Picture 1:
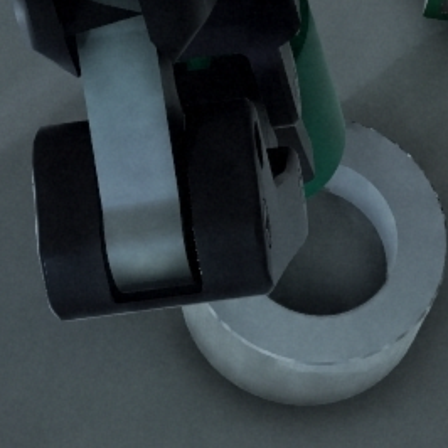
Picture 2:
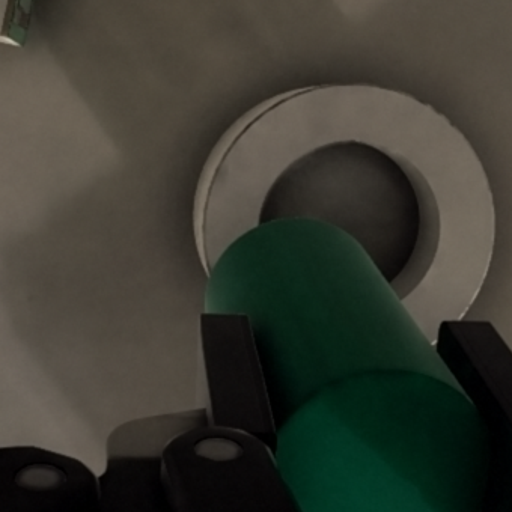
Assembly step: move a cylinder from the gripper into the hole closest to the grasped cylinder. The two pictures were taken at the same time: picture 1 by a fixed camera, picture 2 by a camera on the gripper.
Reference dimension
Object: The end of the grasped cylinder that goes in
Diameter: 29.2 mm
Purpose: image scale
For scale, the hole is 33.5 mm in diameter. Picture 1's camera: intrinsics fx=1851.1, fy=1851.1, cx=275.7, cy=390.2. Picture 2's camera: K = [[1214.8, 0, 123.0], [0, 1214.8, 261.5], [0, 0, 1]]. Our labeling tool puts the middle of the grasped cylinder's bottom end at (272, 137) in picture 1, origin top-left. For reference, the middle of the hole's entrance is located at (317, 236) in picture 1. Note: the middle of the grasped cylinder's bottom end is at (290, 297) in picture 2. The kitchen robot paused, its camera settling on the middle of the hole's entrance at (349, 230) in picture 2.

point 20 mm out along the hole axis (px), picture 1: (327, 201)
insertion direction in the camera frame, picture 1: [-0.08, 0.26, 0.96]
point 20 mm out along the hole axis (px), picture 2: (370, 241)
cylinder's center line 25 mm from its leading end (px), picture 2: (317, 359)
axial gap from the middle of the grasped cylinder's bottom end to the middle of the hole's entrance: 21.3 mm
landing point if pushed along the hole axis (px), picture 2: (275, 279)
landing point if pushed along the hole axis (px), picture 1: (264, 178)
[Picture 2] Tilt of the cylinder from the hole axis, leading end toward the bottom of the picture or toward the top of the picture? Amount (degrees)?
up, 13°
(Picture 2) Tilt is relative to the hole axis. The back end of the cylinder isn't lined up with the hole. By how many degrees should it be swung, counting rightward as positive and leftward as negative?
-2°
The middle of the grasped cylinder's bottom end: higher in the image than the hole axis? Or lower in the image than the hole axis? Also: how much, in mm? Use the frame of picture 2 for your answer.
lower, 9.2 mm
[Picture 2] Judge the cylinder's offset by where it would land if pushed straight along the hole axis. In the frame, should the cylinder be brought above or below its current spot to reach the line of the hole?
Above
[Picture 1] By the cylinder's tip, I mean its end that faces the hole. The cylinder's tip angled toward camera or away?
away
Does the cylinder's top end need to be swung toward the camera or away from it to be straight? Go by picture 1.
The top end needs to be swung away from the camera.
